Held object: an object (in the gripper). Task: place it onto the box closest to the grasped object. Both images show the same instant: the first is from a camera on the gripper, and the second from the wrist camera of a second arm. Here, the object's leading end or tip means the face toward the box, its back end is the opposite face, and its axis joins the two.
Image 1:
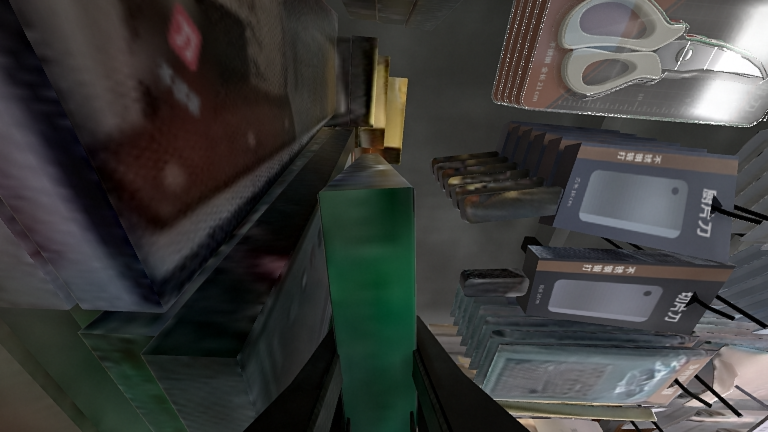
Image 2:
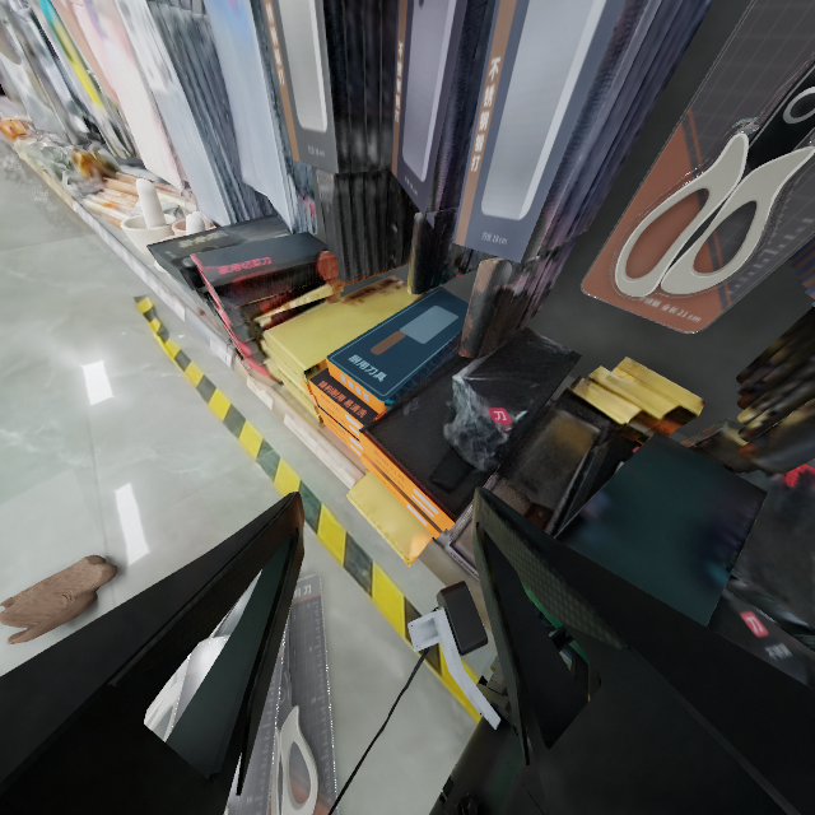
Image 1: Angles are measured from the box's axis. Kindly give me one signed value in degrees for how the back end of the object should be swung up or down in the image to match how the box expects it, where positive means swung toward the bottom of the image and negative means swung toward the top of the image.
+7°
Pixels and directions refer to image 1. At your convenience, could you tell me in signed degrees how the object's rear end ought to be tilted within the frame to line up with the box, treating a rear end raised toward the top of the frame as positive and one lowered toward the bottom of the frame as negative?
-7°
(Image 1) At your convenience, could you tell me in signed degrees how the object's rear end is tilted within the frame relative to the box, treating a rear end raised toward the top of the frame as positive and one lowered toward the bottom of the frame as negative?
+7°
